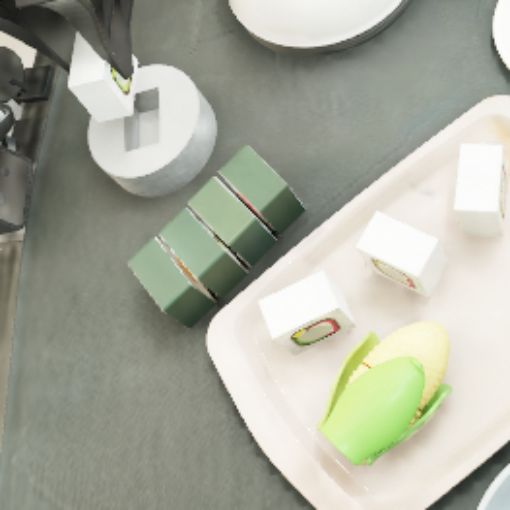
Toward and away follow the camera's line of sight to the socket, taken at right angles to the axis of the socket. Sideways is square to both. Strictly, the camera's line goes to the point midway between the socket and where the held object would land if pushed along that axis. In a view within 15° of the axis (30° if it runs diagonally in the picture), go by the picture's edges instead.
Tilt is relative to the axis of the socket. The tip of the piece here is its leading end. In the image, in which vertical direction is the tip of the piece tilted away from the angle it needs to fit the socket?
Down
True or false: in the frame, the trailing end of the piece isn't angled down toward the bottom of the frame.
True
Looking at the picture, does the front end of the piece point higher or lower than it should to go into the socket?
lower
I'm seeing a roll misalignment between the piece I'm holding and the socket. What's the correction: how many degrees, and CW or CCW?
4° CCW
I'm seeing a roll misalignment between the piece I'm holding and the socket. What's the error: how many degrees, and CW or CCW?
4° CW
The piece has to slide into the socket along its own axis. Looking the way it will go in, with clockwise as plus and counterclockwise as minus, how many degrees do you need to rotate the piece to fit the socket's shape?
-4°
